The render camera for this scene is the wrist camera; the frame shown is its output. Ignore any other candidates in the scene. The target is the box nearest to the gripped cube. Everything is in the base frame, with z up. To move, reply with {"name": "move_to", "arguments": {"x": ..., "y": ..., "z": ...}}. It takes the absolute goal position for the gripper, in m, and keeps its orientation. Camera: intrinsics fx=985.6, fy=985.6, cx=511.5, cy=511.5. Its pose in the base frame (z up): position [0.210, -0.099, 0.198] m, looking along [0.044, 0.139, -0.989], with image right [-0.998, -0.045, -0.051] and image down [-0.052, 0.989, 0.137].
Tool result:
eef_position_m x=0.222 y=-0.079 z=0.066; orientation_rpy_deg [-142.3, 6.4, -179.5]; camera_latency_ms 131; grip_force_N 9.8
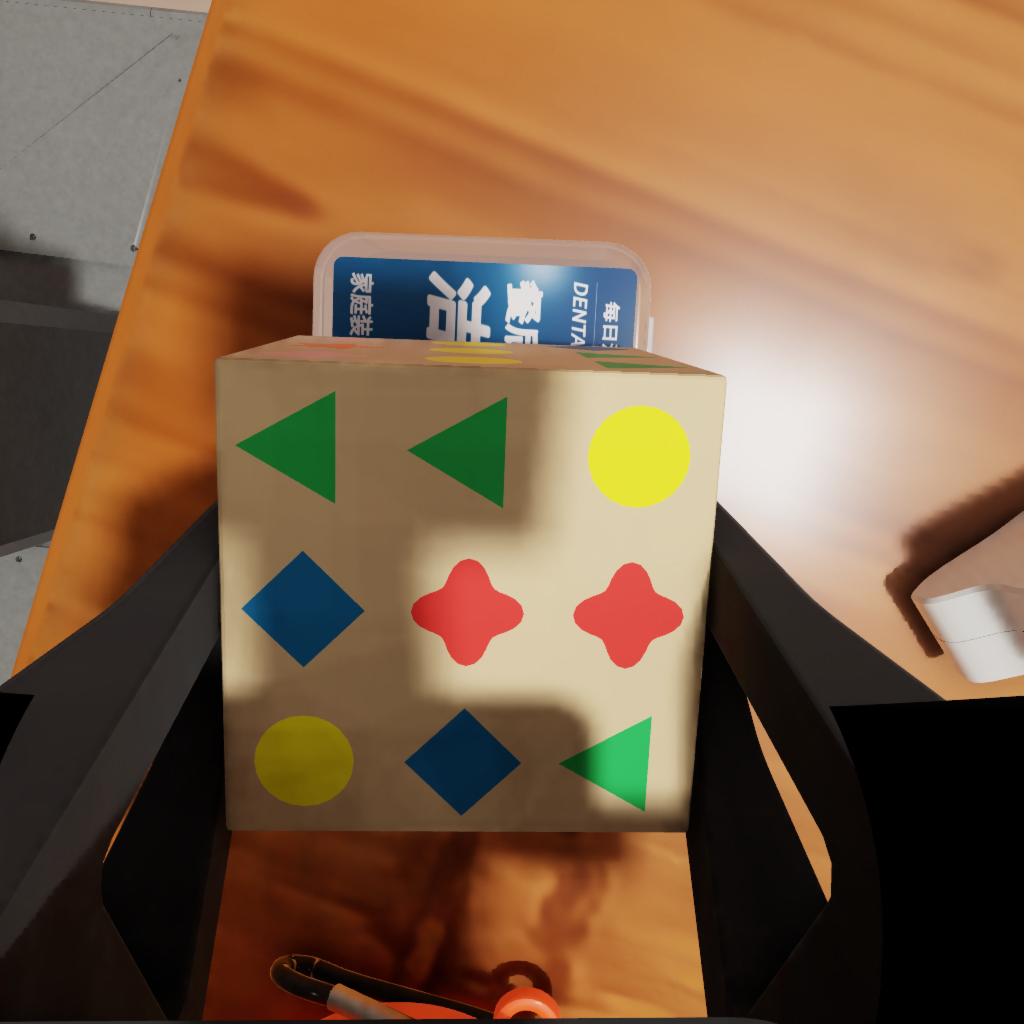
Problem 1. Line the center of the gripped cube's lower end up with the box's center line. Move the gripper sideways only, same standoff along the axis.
{"name": "move_to", "arguments": {"x": 0.222, "y": -0.080, "z": 0.066}}
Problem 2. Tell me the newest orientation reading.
[-142.3, 6.4, -179.5]
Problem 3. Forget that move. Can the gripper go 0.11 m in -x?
{"name": "move_to", "arguments": {"x": 0.112, "y": -0.079, "z": 0.066}}
